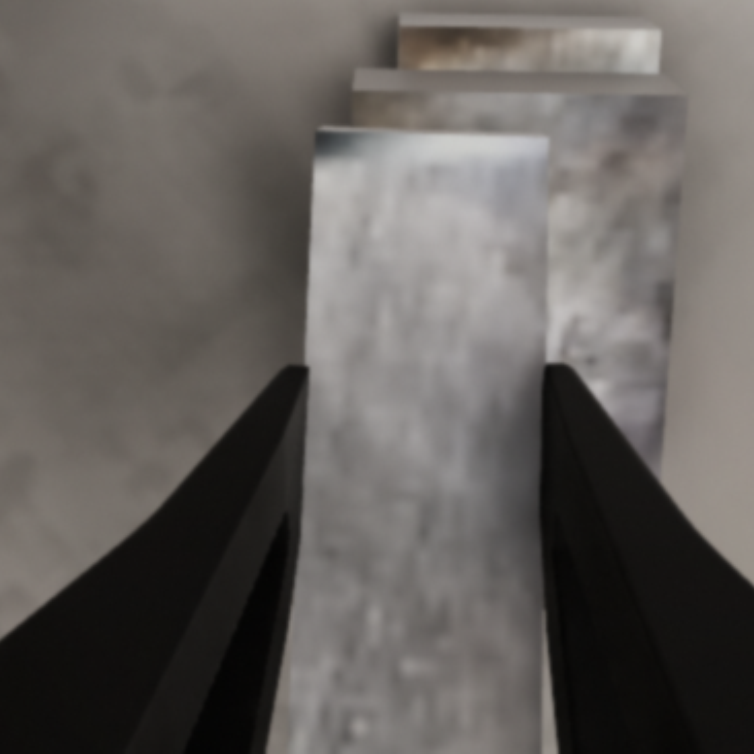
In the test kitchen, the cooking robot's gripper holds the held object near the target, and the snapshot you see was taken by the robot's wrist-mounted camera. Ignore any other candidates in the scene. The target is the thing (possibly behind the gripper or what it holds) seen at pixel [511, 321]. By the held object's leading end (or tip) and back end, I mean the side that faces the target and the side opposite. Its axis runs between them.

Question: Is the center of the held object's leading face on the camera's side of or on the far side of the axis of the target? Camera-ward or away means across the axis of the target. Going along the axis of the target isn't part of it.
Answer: Camera's side

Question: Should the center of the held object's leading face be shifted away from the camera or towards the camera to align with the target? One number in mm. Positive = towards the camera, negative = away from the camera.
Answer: -2.9
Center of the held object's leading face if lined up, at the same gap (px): (538, 433)

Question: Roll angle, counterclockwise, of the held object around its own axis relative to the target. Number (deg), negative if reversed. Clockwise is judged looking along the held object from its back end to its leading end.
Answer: 0
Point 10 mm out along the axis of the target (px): (520, 360)
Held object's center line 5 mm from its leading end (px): (423, 446)
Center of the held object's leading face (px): (423, 429)
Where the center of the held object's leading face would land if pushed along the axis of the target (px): (418, 318)

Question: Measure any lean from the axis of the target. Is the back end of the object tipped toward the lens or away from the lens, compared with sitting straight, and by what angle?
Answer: Toward the lens, 16°

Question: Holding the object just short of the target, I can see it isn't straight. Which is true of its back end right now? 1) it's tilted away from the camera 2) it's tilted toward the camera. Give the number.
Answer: 2
